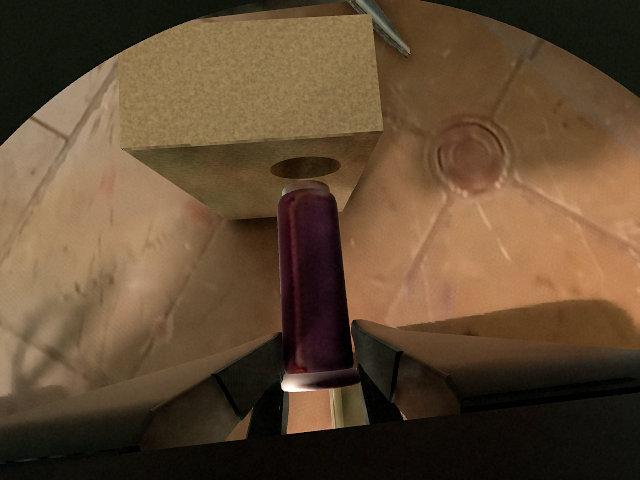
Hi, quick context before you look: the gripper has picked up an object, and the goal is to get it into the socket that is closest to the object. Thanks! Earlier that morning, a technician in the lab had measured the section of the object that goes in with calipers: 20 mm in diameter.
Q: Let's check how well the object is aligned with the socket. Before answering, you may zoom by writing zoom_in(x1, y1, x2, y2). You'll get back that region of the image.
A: zoom_in(120, 120, 470, 470)
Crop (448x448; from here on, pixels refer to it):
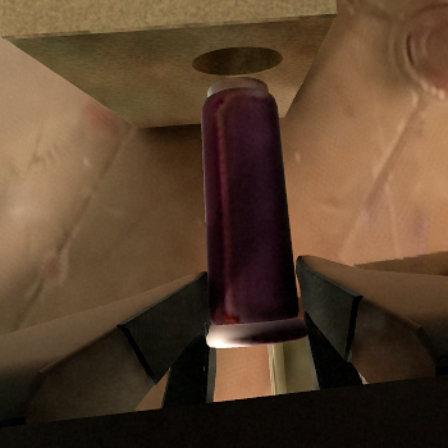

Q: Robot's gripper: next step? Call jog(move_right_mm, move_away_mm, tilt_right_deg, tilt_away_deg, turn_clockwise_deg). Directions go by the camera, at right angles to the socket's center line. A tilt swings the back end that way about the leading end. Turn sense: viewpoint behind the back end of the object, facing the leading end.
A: jog(0.5, 0.4, 0, 12, 0)

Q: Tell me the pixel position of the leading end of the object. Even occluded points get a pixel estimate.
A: (238, 90)

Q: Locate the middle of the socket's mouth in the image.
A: (237, 62)

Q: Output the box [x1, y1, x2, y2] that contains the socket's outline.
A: [191, 46, 282, 75]

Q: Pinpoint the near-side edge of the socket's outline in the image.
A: (236, 46)

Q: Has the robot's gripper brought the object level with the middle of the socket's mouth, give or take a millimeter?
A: No

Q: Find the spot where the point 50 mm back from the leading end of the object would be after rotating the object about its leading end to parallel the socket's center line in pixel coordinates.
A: (253, 283)

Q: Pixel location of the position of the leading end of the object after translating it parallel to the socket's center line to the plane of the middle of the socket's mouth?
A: (235, 62)

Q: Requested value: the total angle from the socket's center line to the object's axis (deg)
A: 12°
